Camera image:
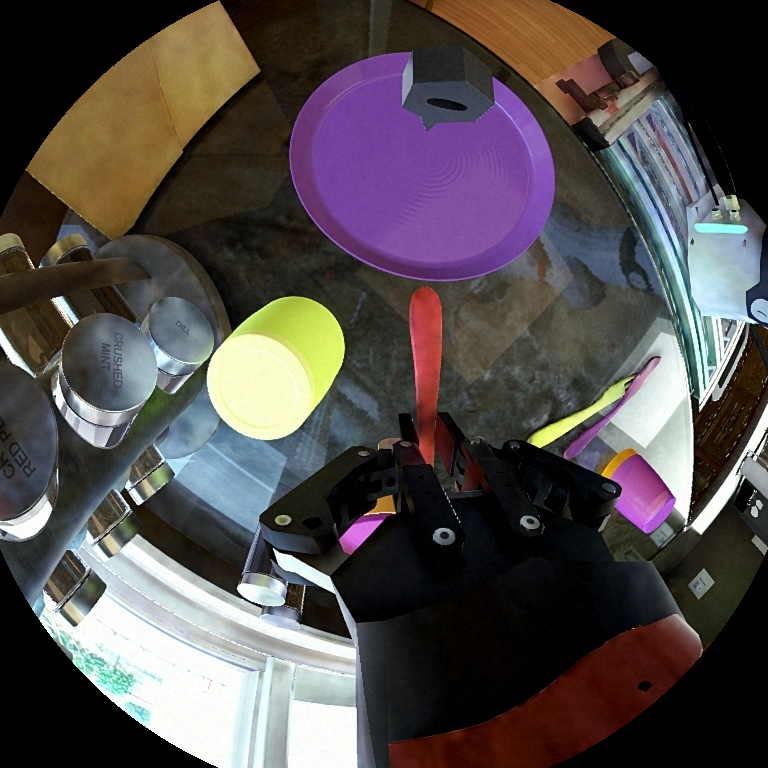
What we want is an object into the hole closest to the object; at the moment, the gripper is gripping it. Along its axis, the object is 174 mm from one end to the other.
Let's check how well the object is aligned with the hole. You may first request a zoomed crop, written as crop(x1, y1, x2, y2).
crop(210, 20, 660, 470)
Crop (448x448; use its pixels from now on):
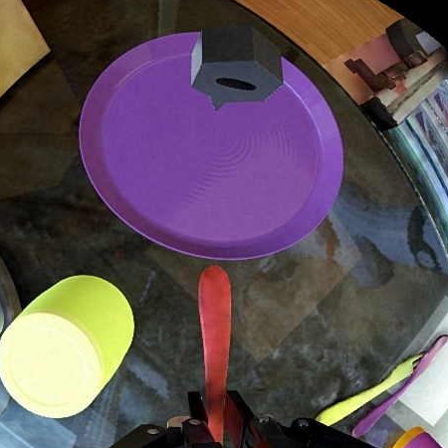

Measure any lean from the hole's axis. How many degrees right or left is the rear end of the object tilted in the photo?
4° right.
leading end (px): [214, 265]
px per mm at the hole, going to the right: 1.7
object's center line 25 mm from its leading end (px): [214, 309]

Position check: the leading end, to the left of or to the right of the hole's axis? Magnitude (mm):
10.0 mm left

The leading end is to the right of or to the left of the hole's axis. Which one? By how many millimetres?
10.0 mm left

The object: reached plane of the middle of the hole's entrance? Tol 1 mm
no
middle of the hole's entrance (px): [236, 84]

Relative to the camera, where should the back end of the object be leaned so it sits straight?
Away from the camera

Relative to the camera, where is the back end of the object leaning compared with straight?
Toward the camera
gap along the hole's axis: 117.8 mm
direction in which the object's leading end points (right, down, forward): [0.00, -0.98, -0.19]
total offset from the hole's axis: 10.0 mm
